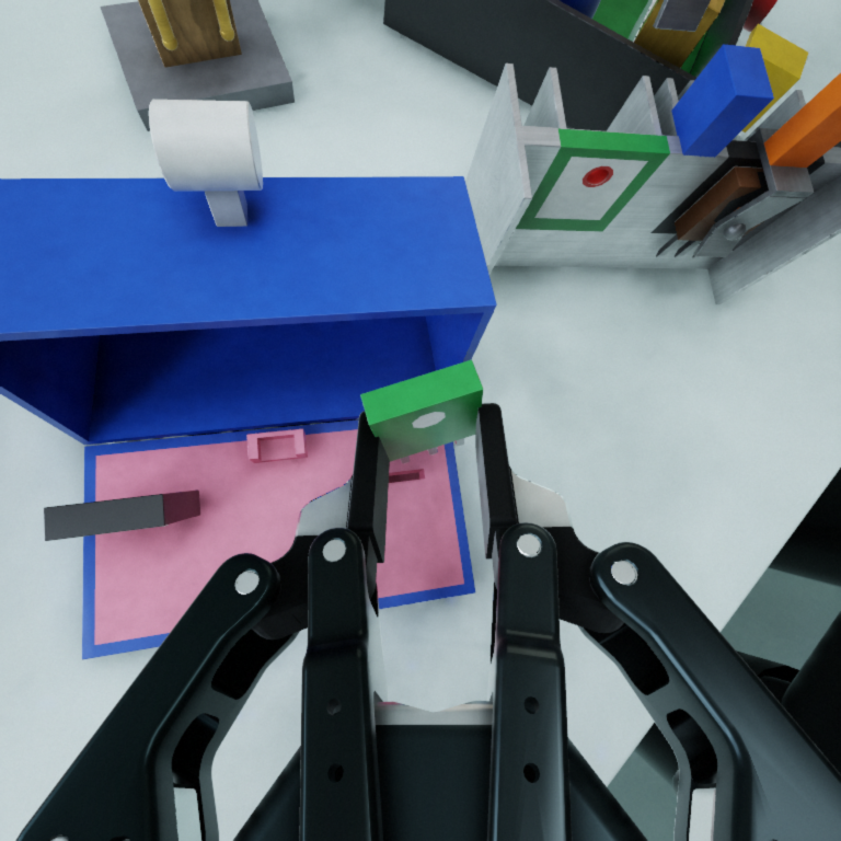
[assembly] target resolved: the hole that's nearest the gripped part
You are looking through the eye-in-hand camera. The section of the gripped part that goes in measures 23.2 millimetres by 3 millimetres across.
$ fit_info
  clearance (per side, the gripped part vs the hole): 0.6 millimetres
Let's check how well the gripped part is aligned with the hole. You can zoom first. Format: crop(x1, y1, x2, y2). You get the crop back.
crop(260, 340, 520, 600)
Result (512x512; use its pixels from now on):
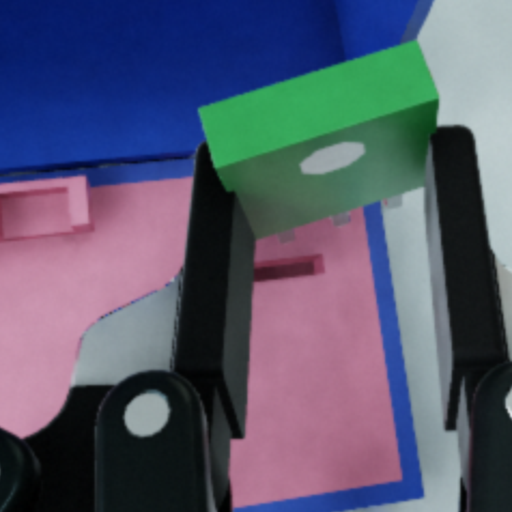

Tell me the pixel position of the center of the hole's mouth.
(263, 270)

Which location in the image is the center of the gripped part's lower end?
(340, 223)

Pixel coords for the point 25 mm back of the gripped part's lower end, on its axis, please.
(332, 178)

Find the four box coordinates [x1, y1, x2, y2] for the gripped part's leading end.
[282, 200, 398, 246]

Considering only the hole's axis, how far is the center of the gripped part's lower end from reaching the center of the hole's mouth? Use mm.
Unclear when looking along the axis: probably 6 to 25 mm. A side view would settle it.

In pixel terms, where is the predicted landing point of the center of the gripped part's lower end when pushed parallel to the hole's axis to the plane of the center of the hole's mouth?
(324, 237)

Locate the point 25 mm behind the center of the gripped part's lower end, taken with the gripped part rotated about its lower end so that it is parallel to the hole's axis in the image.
(369, 199)

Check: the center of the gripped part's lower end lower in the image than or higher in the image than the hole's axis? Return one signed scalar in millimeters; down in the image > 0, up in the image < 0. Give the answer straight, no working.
-6.9

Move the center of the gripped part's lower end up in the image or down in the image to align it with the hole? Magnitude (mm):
6.9 mm down

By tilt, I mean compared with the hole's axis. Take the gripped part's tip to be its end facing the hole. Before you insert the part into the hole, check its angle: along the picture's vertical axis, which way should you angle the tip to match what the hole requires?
Up

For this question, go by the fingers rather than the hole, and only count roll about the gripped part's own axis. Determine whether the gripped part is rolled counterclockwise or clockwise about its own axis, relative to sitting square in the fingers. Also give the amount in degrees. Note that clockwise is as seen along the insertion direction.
16° counterclockwise

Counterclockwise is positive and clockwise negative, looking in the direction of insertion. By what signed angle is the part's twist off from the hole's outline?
+9°

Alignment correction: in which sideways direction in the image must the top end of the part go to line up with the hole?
Right

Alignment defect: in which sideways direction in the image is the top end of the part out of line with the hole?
Left
